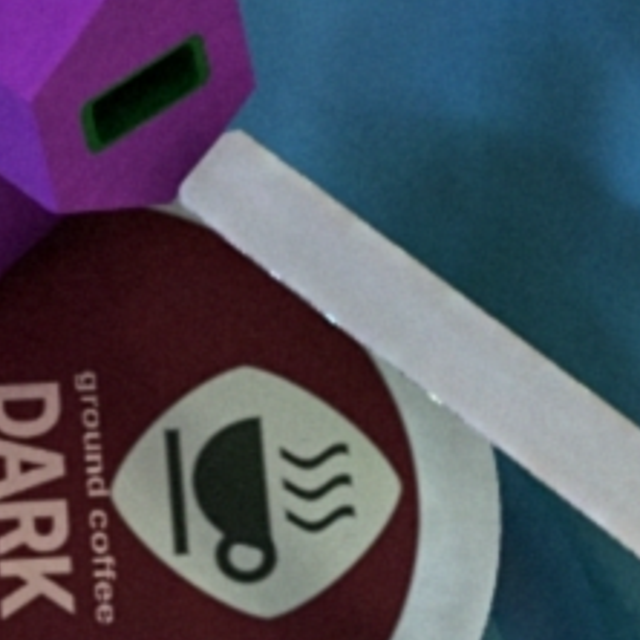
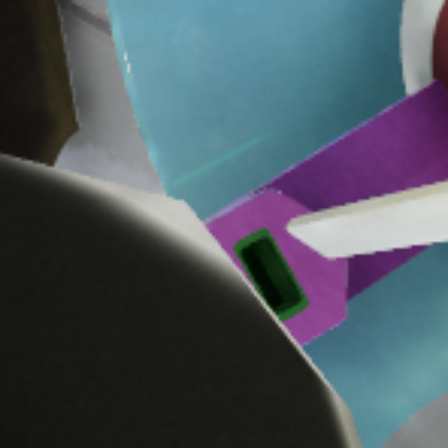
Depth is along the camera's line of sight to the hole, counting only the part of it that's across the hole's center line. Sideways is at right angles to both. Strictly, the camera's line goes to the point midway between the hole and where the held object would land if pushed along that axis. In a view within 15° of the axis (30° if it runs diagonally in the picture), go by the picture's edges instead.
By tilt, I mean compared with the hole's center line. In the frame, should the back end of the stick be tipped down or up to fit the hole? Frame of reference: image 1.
up
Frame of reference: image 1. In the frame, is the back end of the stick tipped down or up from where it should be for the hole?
down
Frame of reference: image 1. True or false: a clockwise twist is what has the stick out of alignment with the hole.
False
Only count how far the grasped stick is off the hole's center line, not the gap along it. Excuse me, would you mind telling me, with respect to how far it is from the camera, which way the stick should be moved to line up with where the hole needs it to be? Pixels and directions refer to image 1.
Nearer the camera
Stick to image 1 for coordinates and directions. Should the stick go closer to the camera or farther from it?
Closer
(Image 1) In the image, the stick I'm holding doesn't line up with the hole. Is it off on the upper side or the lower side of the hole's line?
lower
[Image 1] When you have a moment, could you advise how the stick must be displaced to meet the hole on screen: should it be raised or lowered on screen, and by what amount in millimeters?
Raised, 1 mm
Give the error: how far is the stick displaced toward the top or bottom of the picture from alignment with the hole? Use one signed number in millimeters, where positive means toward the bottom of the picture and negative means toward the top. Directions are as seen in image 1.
+1 mm
